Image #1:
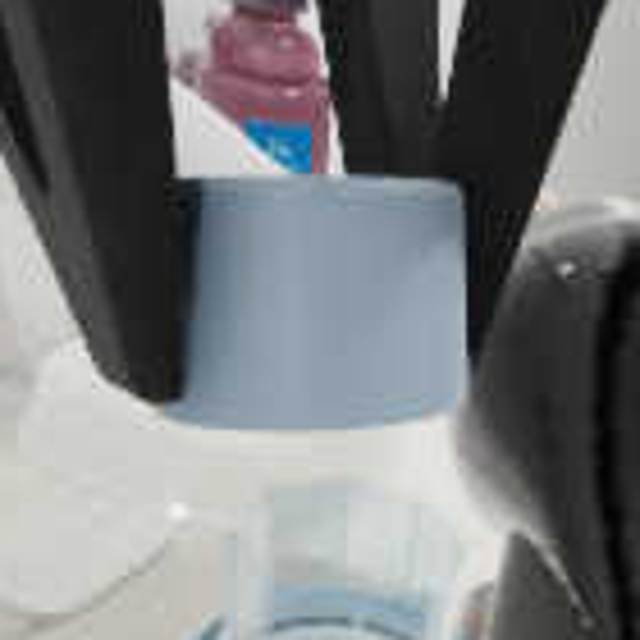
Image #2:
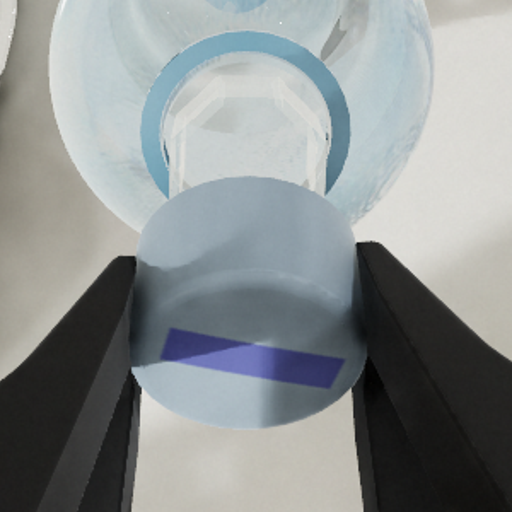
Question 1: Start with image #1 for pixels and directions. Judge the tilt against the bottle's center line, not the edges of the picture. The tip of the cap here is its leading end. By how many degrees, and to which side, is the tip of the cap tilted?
8° to the right

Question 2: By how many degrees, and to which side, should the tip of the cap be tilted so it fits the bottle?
8° to the left

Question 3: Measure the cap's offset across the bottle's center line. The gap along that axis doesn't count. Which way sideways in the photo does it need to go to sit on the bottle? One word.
right

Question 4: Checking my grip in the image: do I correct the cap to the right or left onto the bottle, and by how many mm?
Right, 4.3 mm

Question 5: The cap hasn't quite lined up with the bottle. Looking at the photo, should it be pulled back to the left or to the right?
It should be pulled back to the right.

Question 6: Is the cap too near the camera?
No

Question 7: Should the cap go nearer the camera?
Yes

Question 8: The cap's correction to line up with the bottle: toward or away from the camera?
Toward

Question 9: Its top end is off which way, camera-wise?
Away from the camera.
